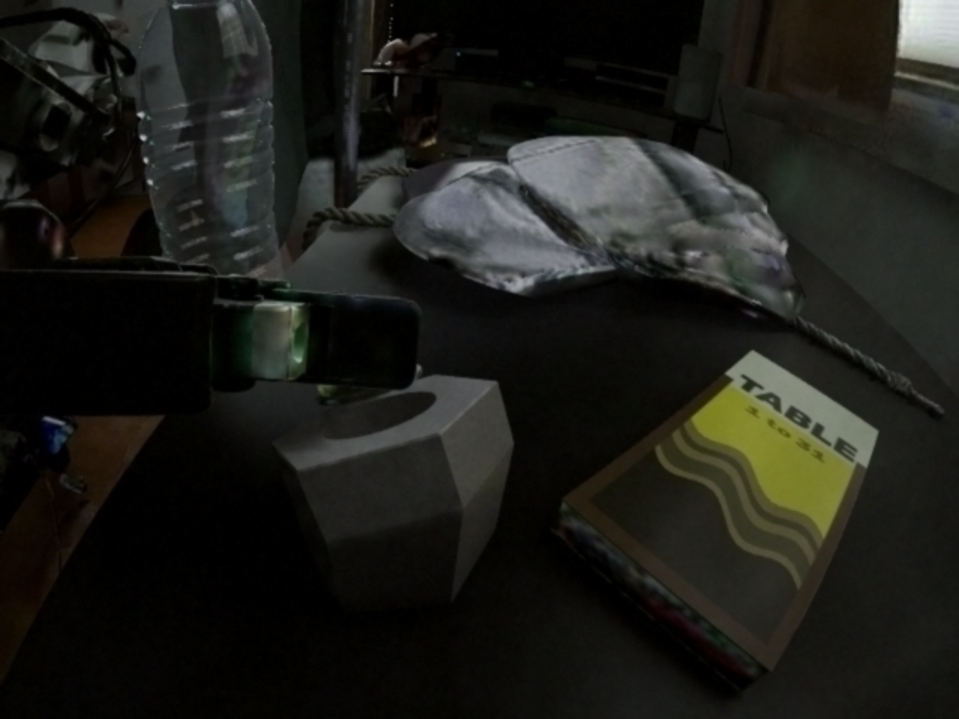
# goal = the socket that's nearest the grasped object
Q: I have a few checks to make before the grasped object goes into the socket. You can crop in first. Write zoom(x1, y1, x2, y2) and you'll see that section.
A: zoom(280, 310, 530, 560)
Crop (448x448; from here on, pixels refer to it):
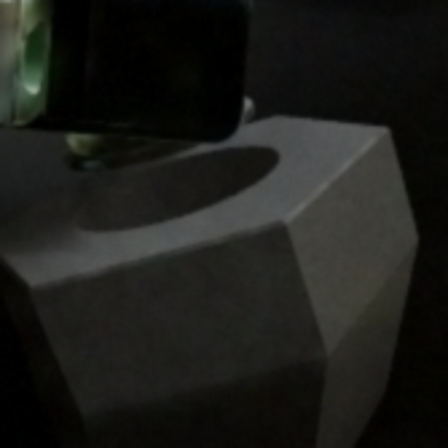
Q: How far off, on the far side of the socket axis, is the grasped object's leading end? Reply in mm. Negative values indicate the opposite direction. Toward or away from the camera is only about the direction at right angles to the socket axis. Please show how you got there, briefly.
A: Leading end at [160, 139], socket at [175, 185]
Gap along the axis ≈ 7.4 mm
Pushed straight in, it lands at [174, 181]
Its miss has a component of 4.5 px to the far side
Scale that way ≈ 1.54 px/mm
Offset = 4.5 / 1.54 = 2.9 mm
=> 2.9
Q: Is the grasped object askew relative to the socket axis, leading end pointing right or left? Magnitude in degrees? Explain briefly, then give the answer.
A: Leading end at [160, 139]
10 mm back along its center line: [143, 80]
If it were straight, that would be at [142, 80]
The difference has a component of 1.7 px right
At about 6.2 px/mm, that's 1.7 / 6.2 = 0.3 mm
Its tail end leans asin(0.3 / 10) = 2° that way, so its leading end points left
=> Left, 2°
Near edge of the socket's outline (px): [185, 215]
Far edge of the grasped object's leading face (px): [155, 122]
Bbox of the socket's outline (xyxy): [73, 146, 280, 231]
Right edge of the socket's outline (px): [278, 151]
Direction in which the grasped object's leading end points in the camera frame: [0.23, 0.95, 0.20]
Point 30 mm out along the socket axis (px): [118, 6]
